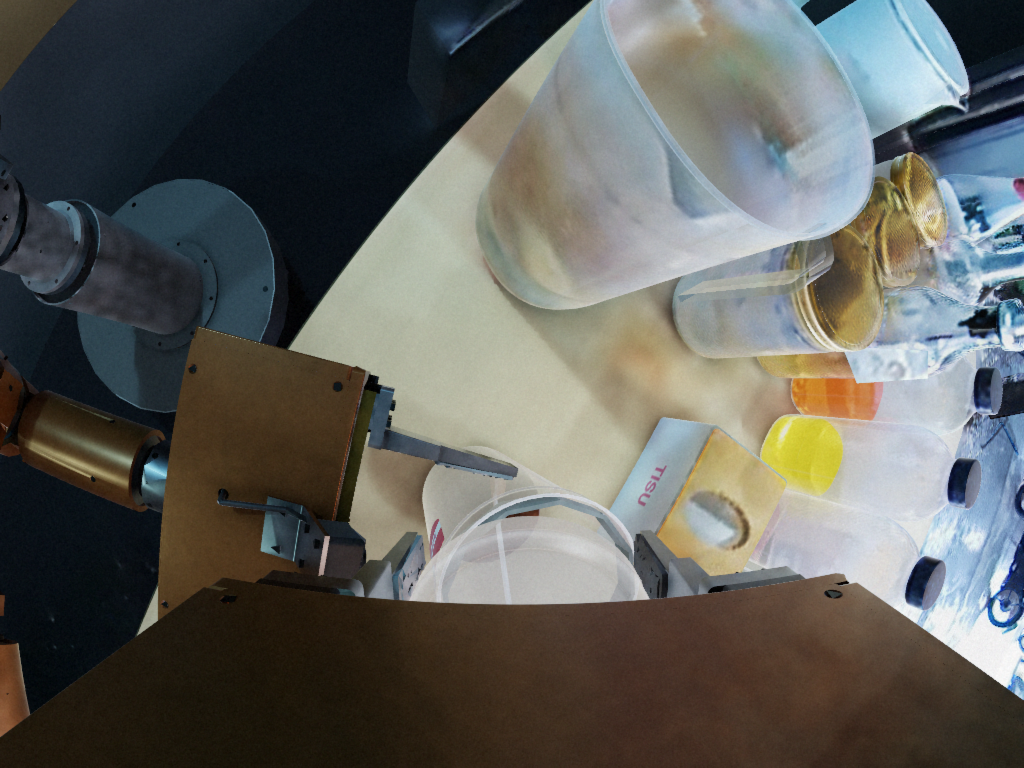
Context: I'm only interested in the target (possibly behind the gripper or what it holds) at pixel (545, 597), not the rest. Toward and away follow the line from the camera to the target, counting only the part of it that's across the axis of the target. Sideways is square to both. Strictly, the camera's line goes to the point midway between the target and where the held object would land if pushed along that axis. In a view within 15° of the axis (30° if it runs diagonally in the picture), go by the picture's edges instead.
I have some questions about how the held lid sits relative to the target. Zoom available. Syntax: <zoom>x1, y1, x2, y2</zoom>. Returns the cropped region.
<zoom>200, 278, 690, 768</zoom>
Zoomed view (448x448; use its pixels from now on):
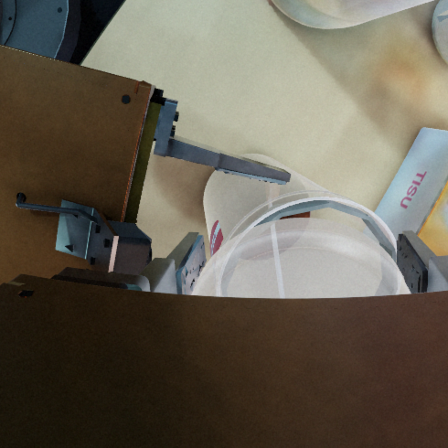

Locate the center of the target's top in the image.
[315, 291]

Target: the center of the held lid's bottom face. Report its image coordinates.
[300, 319]

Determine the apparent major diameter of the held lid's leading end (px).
216

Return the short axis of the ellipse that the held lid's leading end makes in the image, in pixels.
181

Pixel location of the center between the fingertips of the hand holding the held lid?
[301, 252]

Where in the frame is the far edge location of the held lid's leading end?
[347, 390]

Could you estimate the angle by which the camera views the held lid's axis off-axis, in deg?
30.1

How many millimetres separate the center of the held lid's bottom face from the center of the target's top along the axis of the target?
18 mm

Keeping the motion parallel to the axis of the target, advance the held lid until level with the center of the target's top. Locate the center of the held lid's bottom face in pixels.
[290, 302]

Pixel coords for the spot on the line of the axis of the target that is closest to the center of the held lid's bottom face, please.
[327, 307]
